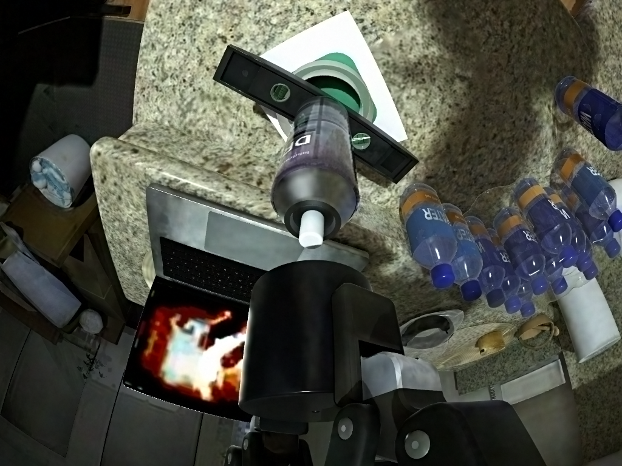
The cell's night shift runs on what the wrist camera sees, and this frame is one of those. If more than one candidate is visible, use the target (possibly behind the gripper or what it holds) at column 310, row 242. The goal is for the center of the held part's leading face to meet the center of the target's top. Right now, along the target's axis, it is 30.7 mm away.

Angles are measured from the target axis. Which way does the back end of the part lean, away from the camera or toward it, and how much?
Toward the camera, 5 degrees.
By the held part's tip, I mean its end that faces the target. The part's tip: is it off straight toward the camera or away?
Away, by 5°.
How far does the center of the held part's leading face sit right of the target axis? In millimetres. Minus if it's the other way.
2.9
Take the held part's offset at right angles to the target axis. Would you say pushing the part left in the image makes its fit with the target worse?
No
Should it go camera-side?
Yes.
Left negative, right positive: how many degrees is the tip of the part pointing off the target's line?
-5°
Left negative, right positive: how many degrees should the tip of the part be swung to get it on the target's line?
5°
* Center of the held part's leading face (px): (312, 301)
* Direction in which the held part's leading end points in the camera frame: [-0.03, -0.65, 0.76]
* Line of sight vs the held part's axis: 55 deg
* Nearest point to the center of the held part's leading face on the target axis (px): (305, 297)
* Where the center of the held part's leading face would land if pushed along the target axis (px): (316, 246)
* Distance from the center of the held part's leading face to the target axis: 4.1 mm
